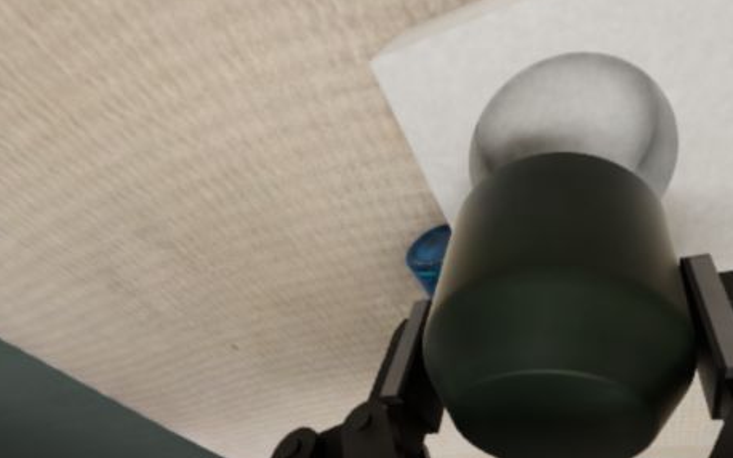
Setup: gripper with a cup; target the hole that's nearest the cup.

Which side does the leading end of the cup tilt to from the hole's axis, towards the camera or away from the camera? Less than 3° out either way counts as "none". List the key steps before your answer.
Leading end at (556, 257)
50 mm back along its center line: (552, 373)
If it were straight, that would be at (566, 375)
The difference has a component of 2.8 px towards the camera
At about 2.16 px/mm, that's 2.8 / 2.16 = 1.3 mm
Its rear end leans asin(1.3 / 50) = 1° that way, so its leading end points away from the camera
Answer: none
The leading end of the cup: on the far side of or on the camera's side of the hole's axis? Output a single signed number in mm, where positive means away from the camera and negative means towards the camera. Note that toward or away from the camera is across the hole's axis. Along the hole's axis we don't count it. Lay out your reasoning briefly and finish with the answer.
Leading end at (556, 257), hole at (570, 171)
Gap along the axis ≈ 30.0 mm
Pushed straight in, it lands at (553, 212)
Its miss has a component of 36.9 px away from the camera
Scale that way ≈ 2.27 px/mm
Offset = 36.9 / 2.27 = 16.3 mm
Answer: 16.3
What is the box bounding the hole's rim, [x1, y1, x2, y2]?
[469, 52, 678, 253]
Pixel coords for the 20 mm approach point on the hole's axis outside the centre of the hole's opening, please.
(574, 199)
